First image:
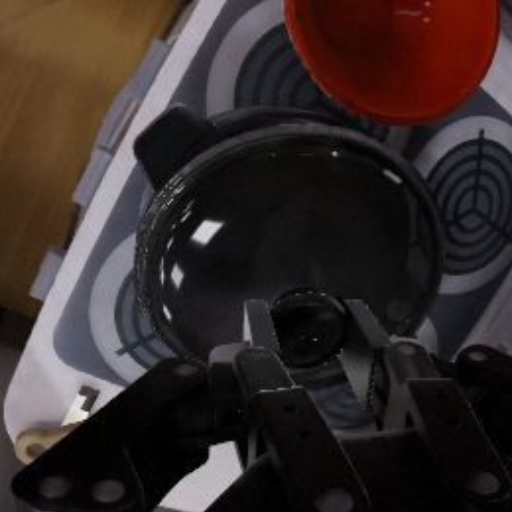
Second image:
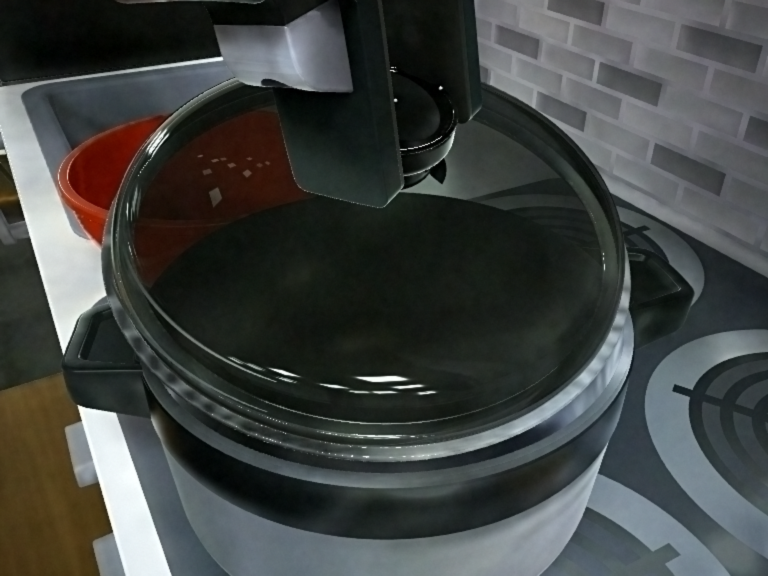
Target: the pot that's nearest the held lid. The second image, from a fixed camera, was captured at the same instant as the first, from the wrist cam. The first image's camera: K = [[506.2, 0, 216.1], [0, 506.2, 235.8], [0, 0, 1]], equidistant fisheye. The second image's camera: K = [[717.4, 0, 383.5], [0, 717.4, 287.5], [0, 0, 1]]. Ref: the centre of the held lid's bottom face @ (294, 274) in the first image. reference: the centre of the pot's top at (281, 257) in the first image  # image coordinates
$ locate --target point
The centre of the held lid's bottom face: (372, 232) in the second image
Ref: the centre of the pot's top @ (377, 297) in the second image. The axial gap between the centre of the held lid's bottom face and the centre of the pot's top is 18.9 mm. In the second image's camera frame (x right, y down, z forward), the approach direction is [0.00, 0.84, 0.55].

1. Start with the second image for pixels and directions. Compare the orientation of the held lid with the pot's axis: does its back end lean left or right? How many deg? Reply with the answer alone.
Right, 5 degrees
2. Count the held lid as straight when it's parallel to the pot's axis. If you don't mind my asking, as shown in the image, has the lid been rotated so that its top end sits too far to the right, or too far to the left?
Its top end sits 5° too far to the right.
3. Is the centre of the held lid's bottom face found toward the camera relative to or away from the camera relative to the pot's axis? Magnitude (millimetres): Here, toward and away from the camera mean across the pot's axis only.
0 mm
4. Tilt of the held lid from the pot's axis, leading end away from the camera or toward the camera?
Away
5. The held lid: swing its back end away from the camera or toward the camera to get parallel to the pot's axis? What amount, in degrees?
Away, 15 degrees
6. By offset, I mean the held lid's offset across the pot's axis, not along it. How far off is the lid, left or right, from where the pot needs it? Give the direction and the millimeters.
1 mm left
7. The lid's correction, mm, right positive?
1 mm
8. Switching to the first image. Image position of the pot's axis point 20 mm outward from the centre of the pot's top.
(297, 277)
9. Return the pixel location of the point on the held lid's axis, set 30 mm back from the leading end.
(304, 327)
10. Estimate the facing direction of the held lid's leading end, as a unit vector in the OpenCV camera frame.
[0.00, -0.53, 0.85]
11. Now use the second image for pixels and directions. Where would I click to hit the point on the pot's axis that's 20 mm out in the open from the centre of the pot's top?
(377, 228)
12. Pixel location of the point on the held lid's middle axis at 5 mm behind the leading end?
(373, 217)
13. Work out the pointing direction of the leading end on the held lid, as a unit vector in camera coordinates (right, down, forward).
[-0.09, 0.66, 0.75]
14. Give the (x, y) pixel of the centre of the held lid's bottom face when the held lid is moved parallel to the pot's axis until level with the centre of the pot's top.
(372, 298)
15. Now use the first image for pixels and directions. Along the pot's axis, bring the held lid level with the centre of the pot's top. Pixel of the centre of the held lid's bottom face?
(279, 255)
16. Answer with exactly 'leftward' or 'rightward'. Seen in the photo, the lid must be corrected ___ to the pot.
rightward
